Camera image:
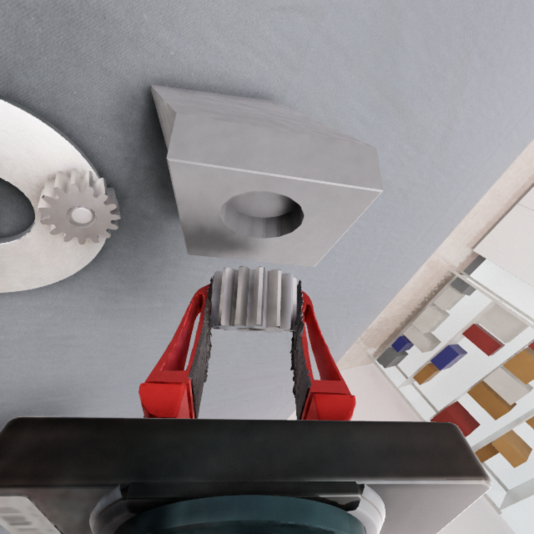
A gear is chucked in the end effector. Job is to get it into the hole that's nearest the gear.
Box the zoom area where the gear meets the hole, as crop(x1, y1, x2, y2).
crop(100, 140, 350, 390)
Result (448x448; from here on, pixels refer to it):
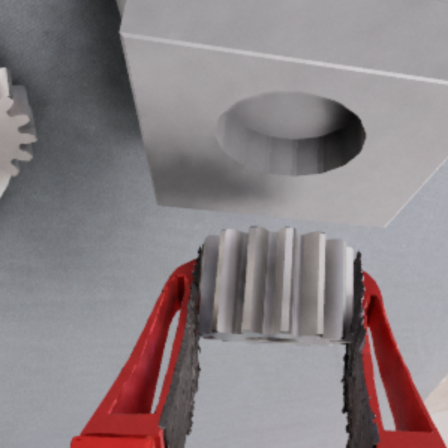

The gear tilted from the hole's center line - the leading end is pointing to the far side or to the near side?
Near side

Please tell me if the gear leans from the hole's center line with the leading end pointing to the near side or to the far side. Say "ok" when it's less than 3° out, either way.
Near side

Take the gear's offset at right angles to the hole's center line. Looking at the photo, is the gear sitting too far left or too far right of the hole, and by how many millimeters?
Too far left, 2.3 mm

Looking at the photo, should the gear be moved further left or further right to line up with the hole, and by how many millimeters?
Further right, 2.3 mm

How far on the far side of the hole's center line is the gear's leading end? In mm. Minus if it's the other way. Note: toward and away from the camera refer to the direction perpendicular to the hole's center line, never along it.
2.5

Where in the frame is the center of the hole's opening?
[290, 139]

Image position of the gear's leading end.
[278, 248]

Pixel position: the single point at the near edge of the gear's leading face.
[278, 225]

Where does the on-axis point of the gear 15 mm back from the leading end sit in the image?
[275, 300]

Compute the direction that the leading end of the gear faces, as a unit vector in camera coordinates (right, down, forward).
[0.04, -0.95, 0.30]

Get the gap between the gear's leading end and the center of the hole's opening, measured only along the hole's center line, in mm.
34.7 mm

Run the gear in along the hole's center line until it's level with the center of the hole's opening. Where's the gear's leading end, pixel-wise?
[283, 143]
